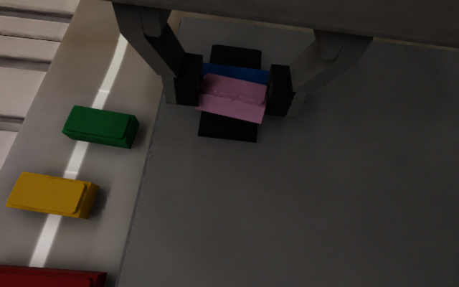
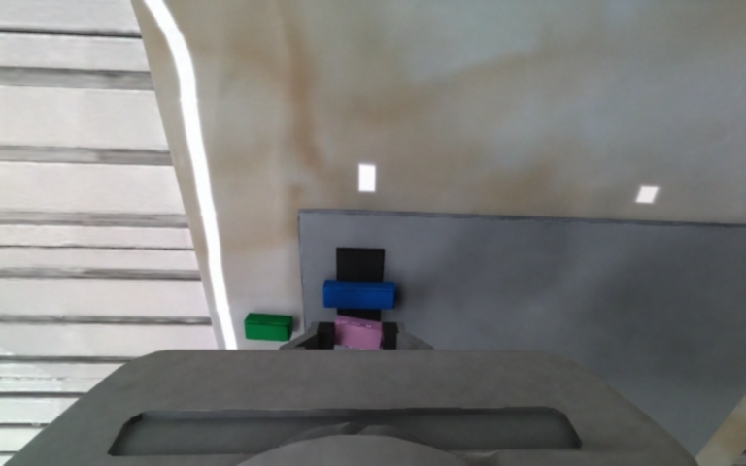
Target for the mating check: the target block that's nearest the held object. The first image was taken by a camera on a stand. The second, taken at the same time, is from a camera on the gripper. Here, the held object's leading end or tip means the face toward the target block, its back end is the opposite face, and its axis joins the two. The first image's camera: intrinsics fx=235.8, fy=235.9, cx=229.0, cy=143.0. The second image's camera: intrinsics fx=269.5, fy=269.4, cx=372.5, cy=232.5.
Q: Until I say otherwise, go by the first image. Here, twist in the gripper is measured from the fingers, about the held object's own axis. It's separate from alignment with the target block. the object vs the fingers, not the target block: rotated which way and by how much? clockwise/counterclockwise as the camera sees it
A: clockwise, 10°

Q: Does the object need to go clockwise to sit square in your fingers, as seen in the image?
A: No

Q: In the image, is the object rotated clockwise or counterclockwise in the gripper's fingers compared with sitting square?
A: clockwise

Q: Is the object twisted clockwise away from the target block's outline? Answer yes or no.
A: Yes

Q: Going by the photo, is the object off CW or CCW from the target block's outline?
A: It's off 9° CW.

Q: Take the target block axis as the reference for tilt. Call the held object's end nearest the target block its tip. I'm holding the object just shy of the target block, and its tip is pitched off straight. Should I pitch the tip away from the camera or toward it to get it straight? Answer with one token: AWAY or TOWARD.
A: AWAY

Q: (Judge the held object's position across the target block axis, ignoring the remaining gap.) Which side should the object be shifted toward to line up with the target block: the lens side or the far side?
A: the far side

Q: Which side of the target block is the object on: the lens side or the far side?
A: the lens side

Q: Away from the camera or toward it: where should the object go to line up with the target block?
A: Away from it
